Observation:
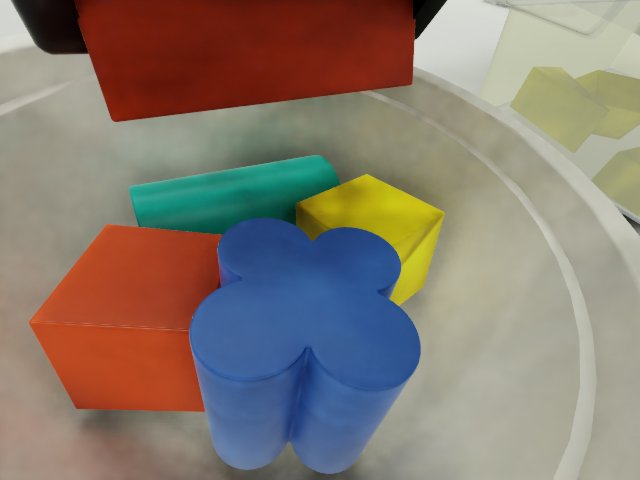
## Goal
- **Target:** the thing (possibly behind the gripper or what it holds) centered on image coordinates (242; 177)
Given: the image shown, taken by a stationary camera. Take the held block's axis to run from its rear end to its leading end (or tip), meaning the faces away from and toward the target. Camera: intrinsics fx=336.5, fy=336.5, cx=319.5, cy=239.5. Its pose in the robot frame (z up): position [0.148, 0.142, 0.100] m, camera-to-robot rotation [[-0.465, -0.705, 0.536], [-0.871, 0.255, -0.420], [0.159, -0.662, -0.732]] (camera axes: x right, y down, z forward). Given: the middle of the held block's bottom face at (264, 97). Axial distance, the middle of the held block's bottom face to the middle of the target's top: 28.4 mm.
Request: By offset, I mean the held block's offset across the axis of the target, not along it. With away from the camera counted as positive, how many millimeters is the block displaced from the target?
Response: -8 mm
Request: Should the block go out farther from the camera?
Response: Yes
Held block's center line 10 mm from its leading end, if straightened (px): (266, 48)
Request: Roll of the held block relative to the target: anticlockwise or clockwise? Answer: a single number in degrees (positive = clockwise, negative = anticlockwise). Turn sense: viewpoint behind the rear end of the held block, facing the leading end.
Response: -0.4
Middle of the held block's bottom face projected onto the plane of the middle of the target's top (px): (260, 195)
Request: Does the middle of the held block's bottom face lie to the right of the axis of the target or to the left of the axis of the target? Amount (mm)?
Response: 5 mm right
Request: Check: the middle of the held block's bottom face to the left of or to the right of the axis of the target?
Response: Right
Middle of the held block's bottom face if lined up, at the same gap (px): (241, 80)
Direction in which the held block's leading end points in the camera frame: [0.07, 0.89, 0.46]
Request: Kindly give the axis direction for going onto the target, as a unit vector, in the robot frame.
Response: [0.00, 0.00, -1.00]
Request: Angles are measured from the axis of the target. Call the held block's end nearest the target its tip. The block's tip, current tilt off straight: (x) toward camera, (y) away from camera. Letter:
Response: x
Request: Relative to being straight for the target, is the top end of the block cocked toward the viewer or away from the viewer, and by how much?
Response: Away from the viewer, 22.3°
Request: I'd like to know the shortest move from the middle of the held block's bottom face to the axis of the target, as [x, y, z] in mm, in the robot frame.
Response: [8.8, 2.0, 0.0]
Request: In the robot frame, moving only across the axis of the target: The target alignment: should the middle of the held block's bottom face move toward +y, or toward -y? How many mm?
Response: 2 mm +y
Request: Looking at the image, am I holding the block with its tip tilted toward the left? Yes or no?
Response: No
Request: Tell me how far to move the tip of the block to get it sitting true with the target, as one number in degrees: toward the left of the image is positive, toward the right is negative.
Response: 10.1°
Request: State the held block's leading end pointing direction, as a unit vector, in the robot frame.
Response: [-0.41, -0.03, -0.91]
